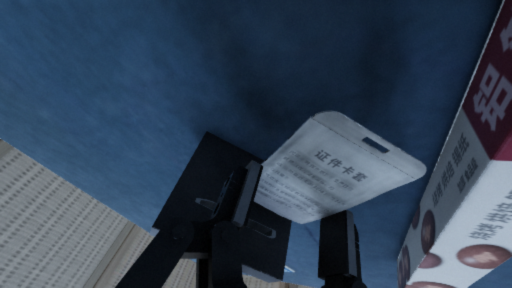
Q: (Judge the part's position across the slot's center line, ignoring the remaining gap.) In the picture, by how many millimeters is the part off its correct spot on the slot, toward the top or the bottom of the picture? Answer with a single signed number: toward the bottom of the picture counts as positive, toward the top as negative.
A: -3.9 mm

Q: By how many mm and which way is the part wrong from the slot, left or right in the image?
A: 17.8 mm right

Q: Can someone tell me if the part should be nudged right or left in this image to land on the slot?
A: It should be nudged left.

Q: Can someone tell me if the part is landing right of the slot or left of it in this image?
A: It's landing right of it.
